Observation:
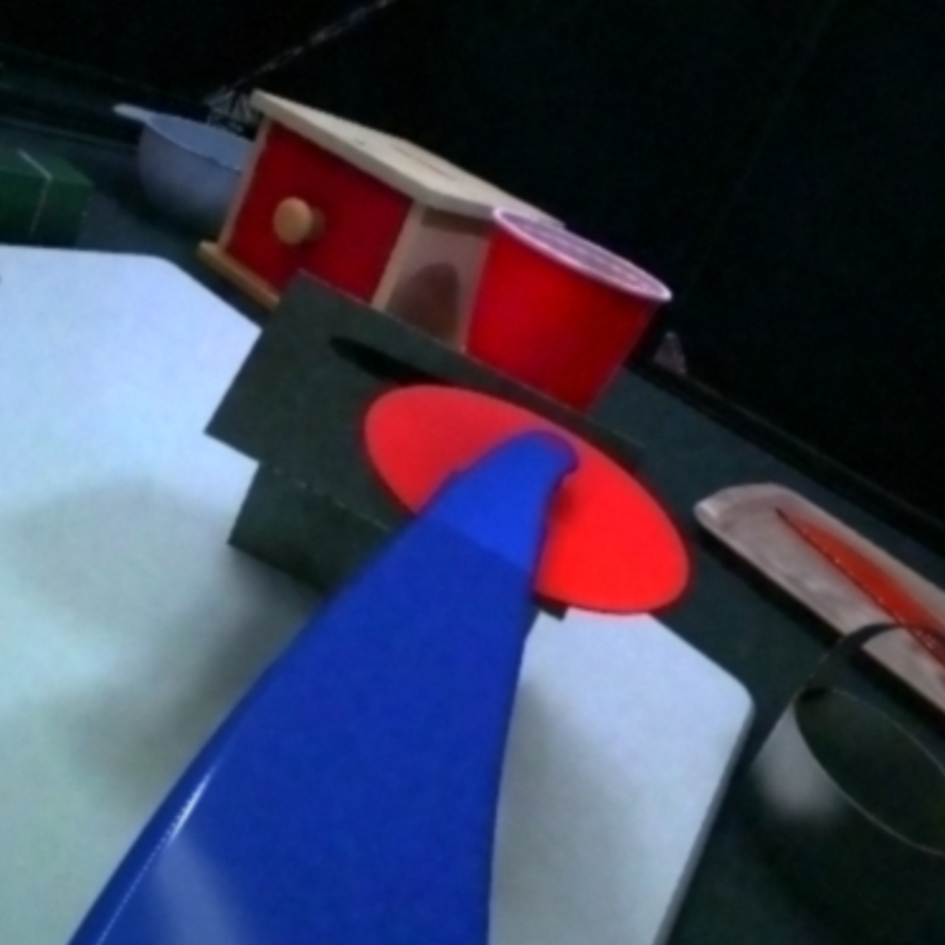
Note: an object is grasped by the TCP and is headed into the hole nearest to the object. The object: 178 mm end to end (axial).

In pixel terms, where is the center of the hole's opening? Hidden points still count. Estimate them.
(451, 402)
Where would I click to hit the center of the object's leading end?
(545, 420)
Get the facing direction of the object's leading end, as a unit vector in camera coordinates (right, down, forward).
[0.05, -0.21, 0.98]
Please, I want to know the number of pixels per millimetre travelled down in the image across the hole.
4.4
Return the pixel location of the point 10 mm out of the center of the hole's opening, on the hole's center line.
(445, 401)
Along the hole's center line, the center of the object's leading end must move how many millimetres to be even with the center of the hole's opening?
Can't tell exactly from nearly end-on: roughly 3 to 21 mm. A side view would help.
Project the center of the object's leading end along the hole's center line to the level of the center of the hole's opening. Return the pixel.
(544, 419)
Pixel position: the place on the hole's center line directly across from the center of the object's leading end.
(445, 401)
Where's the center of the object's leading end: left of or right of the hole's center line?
Right
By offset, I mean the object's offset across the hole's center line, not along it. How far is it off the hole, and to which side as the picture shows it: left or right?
21.4 mm to the right
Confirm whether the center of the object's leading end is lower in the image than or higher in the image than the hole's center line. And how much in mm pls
Lower, 3.9 mm
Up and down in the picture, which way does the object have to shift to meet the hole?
Up
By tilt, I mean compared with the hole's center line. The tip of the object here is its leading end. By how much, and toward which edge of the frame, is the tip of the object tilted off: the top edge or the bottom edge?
20.2° toward the top edge
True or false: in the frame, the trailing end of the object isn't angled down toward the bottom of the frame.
False
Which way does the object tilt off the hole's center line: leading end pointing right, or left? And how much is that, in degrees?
Right, 4.7 degrees
